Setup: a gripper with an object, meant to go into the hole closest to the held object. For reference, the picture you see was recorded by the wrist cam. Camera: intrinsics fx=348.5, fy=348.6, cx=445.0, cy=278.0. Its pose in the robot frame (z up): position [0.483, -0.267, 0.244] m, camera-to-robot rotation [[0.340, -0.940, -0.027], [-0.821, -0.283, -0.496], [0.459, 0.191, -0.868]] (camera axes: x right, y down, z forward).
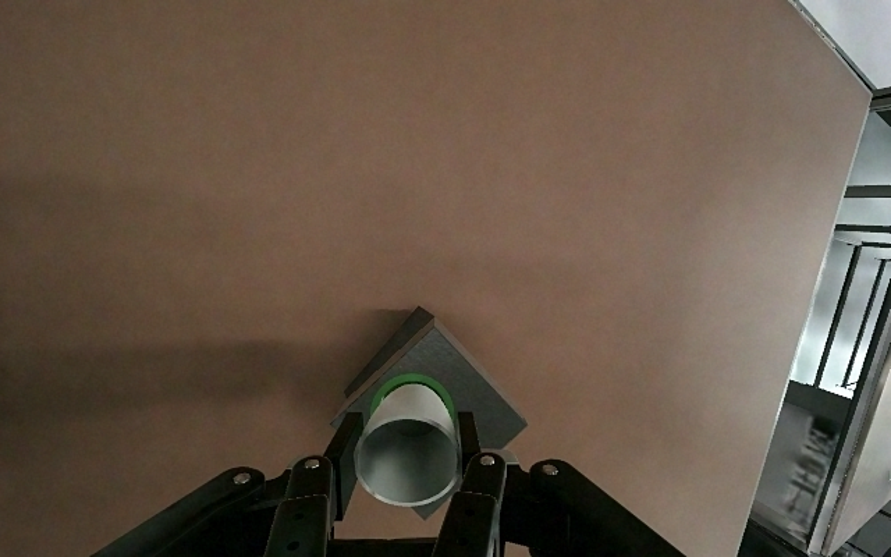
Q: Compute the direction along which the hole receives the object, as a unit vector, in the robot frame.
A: [0.00, -0.47, -0.88]
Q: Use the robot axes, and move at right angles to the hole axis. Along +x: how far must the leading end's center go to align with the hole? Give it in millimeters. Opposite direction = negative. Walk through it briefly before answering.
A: Move right ≈ -0.1 mm, along [0.17, -0.87, 0.46]
Move farther from the camera ≈ 19.9 mm, along [-0.98, -0.15, 0.08]
x: -0.1 × 0.17 + 19.9 × -0.98 = -19.5 mm
Answer: -19.5
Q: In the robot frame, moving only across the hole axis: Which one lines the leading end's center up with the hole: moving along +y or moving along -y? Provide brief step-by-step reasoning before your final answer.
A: Move right ≈ -0.1 mm, along [0.17, -0.87, 0.46]
Move farther from the camera ≈ 19.9 mm, along [-0.98, -0.15, 0.08]
y: -0.1 × -0.87 + 19.9 × -0.15 = -2.9 mm
Answer: -y
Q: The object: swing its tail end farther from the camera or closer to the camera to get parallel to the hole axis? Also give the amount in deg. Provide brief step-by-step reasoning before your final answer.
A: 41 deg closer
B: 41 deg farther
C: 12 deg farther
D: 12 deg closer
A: Leading end at [413, 407]
30 mm back along its center line: [408, 451]
If it were straight, that would be at [408, 437]
The difference has a component of 14.6 px farther from the camera
At about 2.39 px/mm, that's 14.6 / 2.39 = 6.1 mm
Its tail end leans asin(6.1 / 30) = 12° that way, so its leading end points closer to the camera
Answer: D
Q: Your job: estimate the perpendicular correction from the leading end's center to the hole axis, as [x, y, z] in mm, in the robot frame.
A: [-19.6, -3.0, 1.6]
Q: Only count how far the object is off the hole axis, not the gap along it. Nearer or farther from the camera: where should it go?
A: farther
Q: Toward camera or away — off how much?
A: 19.9 mm toward the camera.
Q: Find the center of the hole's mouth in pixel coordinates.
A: [412, 415]
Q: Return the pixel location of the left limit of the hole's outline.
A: [378, 409]
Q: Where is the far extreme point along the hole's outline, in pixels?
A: [406, 448]
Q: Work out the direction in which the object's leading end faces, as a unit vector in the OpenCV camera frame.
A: [-0.02, -0.24, 0.97]
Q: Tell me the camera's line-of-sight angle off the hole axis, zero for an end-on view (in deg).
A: 24 deg
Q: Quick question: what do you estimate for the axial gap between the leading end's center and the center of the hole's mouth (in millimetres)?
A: 36.5 mm
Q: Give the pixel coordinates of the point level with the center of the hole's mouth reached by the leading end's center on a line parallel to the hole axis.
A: [418, 383]
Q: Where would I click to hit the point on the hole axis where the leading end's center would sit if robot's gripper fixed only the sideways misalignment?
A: [406, 446]
